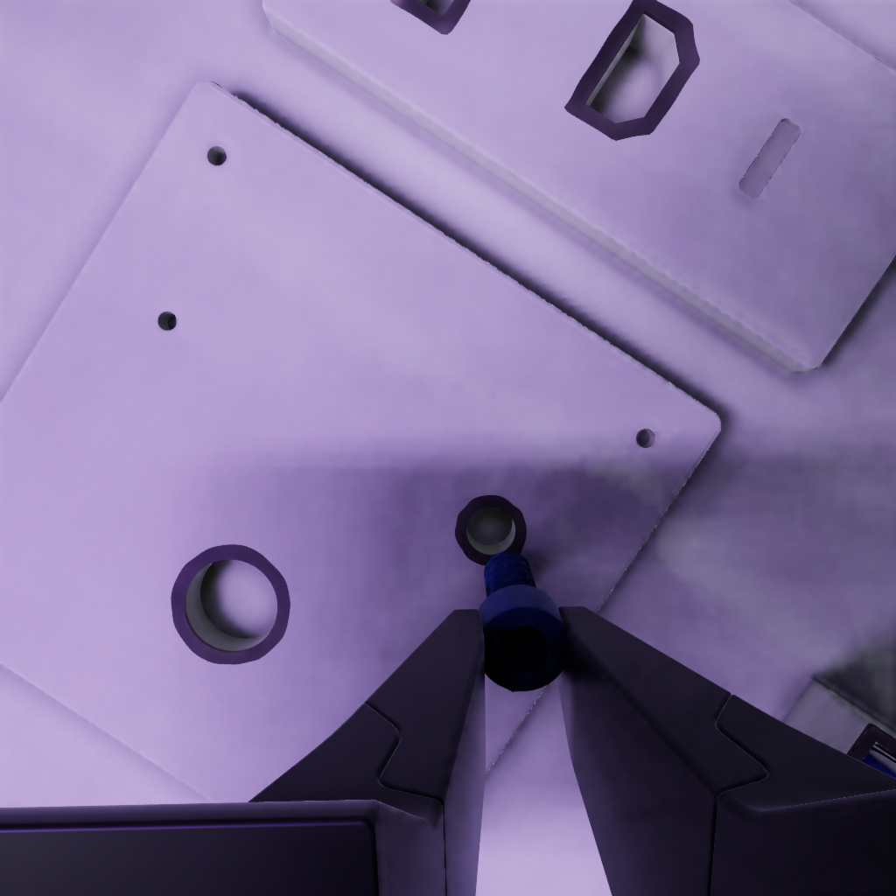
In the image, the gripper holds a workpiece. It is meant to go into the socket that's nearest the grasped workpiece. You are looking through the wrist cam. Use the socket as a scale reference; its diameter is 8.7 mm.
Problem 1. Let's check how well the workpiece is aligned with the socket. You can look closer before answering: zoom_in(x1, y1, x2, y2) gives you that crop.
zoom_in(420, 510, 610, 700)
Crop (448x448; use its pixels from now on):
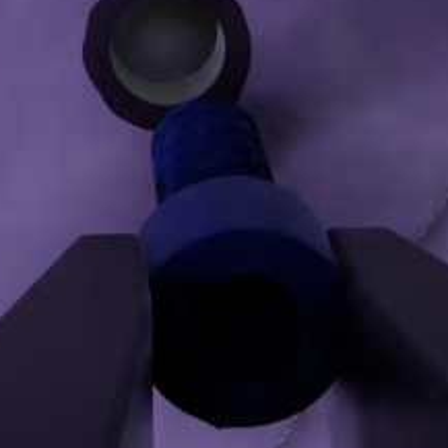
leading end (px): (205, 146)
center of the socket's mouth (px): (167, 49)
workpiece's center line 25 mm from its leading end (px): (239, 305)
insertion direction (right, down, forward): [0.02, -0.05, 1.00]
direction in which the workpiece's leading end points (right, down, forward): [0.00, -0.21, 0.98]

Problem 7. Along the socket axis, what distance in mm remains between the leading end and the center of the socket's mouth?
Unclear when looking along the axis: probably 0 to 10 mm. A look from the side would help.
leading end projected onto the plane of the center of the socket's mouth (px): (204, 141)

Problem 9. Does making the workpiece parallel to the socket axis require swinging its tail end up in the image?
yes

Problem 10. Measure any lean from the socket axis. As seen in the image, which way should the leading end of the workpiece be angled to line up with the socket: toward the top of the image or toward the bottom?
bottom

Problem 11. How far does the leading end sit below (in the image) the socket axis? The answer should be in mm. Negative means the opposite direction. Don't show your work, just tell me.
7.0

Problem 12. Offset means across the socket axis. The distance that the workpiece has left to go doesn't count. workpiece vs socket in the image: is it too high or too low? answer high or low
low

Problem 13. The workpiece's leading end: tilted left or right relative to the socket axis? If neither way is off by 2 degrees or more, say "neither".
neither
